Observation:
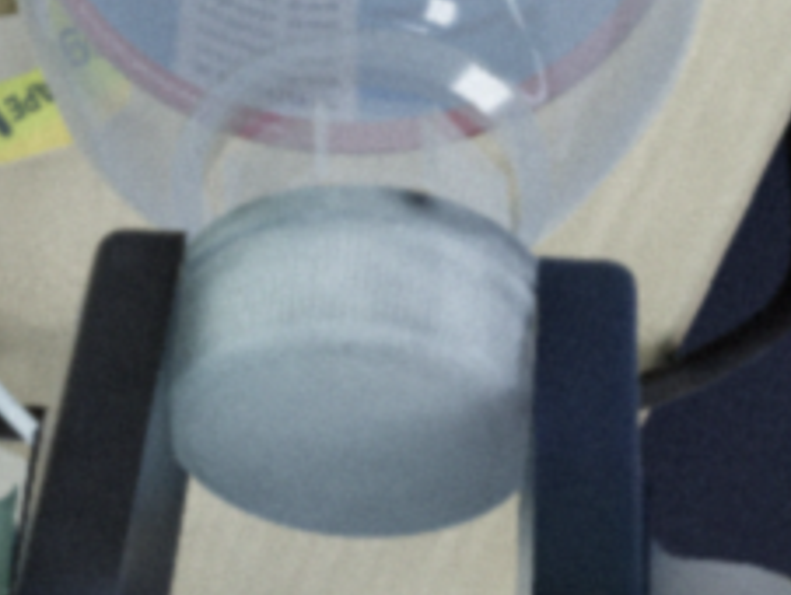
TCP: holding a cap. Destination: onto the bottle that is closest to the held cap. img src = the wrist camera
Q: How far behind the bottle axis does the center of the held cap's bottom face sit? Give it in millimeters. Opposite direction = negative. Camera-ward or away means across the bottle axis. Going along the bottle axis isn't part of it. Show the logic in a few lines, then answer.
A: Leading end at (362, 307), bottle at (361, 281)
Gap along the axis ≈ 4.7 mm
Pushed straight on, it lands at (362, 265)
Its miss has a component of 16.4 px toward the viewer
Scale that way ≈ 9.76 px/mm
Offset = 16.4 / 9.76 = 1.7 mm
Answer: -1.7
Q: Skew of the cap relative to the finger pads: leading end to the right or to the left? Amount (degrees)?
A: 0 degrees
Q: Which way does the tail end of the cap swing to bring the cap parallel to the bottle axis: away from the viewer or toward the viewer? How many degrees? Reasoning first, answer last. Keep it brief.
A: If it were straight, the cap would be seen about 43° from end-on
It's seen about 53° from end-on
Its tail end leans 53 - 43 = 10° away from the viewer, so its leading end points toward the viewer
Answer: Toward, 10 degrees
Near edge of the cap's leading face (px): (358, 181)
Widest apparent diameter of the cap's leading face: 388 px
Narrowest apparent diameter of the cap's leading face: 232 px
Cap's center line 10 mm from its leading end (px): (354, 417)
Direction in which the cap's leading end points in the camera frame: [0.08, -0.81, 0.58]
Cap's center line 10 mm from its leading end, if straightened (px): (363, 401)
